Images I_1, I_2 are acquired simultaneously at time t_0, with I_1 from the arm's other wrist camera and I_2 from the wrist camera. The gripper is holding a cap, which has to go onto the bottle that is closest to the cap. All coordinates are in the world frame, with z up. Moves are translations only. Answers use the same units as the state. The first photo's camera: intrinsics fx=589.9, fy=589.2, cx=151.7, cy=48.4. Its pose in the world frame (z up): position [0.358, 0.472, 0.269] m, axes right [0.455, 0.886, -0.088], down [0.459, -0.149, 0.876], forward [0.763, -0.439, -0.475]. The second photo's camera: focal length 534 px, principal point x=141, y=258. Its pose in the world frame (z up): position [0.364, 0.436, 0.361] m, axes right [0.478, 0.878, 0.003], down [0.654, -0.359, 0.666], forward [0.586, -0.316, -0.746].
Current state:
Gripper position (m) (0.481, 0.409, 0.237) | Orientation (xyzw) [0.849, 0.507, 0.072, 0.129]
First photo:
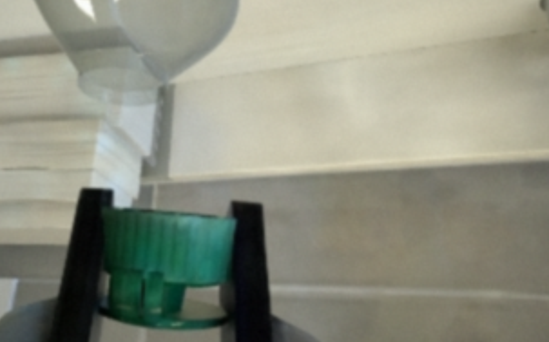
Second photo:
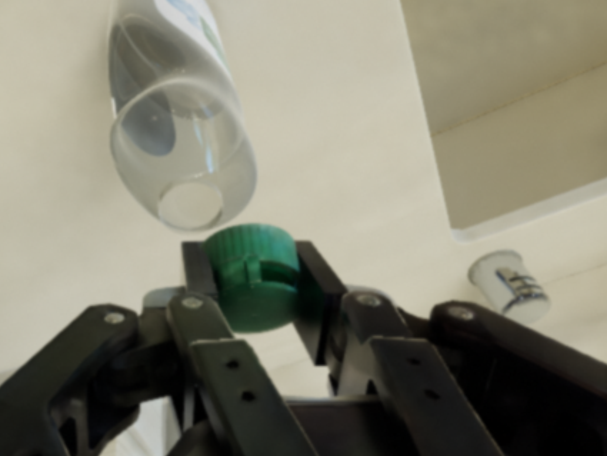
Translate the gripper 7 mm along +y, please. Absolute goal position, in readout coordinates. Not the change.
(0.481, 0.416, 0.237)

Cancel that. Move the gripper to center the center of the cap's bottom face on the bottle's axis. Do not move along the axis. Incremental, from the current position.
(0.000, -0.016, 0.000)

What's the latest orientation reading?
[0.849, 0.507, 0.072, 0.129]
